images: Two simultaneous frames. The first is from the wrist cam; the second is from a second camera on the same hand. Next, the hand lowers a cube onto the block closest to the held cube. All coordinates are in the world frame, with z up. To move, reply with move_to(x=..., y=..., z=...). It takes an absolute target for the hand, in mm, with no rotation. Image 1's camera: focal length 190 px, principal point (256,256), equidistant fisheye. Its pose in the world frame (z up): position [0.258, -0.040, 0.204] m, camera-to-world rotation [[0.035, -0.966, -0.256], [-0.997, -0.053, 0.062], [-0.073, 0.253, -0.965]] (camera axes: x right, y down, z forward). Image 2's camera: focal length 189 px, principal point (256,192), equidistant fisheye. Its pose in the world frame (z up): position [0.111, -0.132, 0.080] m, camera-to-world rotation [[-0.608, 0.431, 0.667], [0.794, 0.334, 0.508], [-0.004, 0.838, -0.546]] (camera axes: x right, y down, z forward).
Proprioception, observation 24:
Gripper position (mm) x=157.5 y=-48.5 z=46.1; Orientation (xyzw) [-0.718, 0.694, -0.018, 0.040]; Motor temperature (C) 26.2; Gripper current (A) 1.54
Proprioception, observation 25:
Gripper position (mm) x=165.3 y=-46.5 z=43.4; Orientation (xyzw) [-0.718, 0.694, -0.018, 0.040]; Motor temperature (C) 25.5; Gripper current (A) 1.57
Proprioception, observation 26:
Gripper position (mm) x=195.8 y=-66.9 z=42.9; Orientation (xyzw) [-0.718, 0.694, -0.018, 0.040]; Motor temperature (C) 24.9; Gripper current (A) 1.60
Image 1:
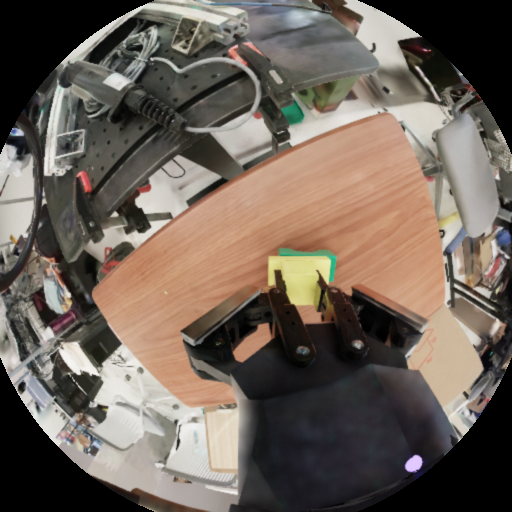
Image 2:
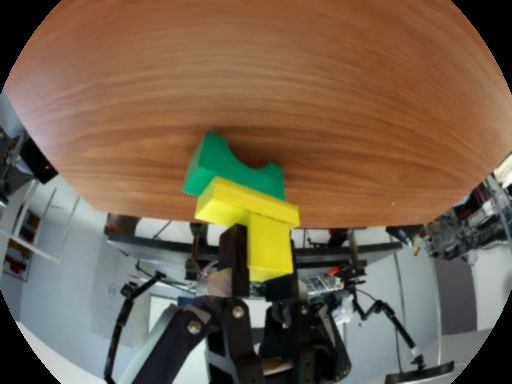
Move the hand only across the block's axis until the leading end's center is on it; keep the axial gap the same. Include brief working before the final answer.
Now at x=195.8 y=-66.9 z=42.9
Move by x=0.2 y=-5.4 z=0.0
x: 195.8 + 0.2 = 196.0
y: -66.9 - 5.4 = -72.3
z: 42.9 + 0.0 = 42.9
So: move_to(x=196.0, y=-72.3, z=42.9)
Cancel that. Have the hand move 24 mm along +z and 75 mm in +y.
move_to(x=195.8, y=8.1, z=66.9)
